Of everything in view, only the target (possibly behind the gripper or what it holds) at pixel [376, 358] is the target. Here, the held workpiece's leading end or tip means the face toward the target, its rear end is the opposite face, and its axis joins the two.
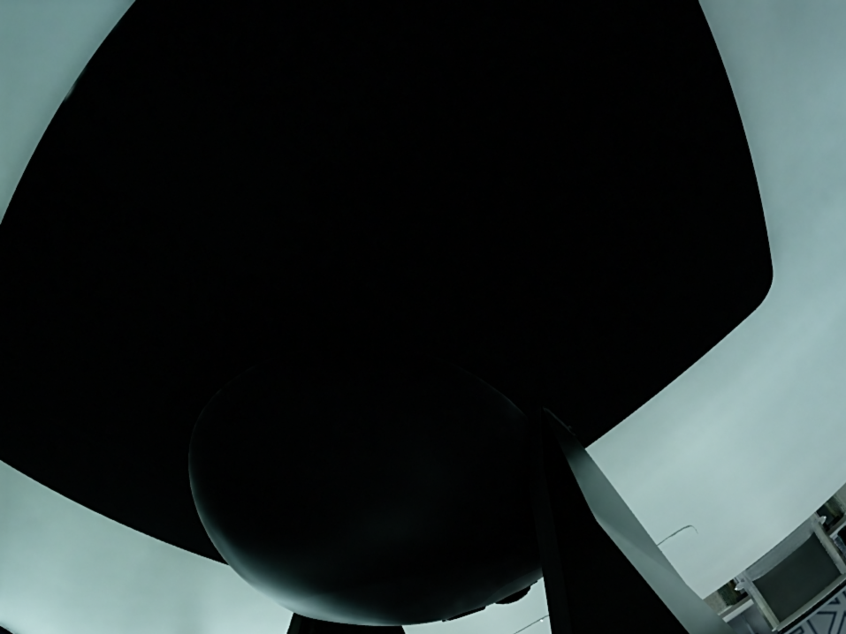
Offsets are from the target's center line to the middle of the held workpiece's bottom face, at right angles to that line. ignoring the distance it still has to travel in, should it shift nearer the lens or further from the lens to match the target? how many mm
nearer the lens, 5.6 mm

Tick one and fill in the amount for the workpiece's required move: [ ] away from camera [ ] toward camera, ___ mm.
Toward camera, 5.6 mm

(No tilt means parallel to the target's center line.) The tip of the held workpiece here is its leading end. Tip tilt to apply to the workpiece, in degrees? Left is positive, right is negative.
+6°

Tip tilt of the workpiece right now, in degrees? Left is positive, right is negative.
-6°

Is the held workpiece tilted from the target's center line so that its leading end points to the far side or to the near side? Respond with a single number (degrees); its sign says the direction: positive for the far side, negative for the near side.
-8

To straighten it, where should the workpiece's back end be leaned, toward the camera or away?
It should be leaned toward the camera.
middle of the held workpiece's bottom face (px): [414, 466]
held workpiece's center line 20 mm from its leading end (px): [427, 548]
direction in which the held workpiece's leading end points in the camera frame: [-0.18, -0.71, 0.68]
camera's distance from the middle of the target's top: 12.4 cm
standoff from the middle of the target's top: 34.0 mm
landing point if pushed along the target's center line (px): [388, 371]
